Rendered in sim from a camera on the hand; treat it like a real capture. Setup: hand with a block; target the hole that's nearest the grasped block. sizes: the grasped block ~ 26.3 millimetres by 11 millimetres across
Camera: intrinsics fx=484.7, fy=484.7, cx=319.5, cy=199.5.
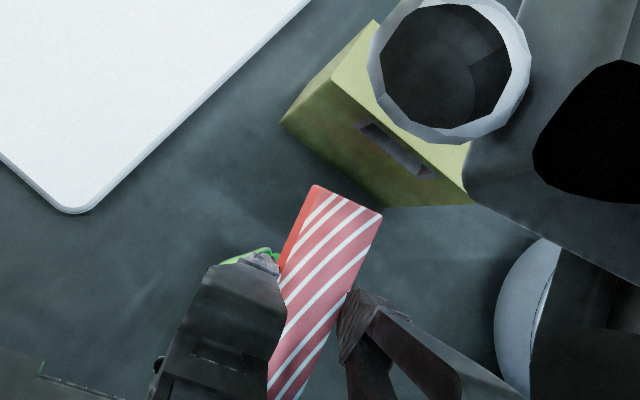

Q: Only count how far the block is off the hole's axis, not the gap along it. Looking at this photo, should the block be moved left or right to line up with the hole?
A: It should be moved right.
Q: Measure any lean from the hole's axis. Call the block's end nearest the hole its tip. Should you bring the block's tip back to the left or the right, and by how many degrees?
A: The right, 9°
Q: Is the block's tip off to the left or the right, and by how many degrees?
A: The left, 9°
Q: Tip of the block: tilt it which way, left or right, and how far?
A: 9° to the right
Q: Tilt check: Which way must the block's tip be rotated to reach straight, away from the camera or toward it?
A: The tip must be rotated 13° away from the camera.
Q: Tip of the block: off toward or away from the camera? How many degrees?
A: Toward, 13°
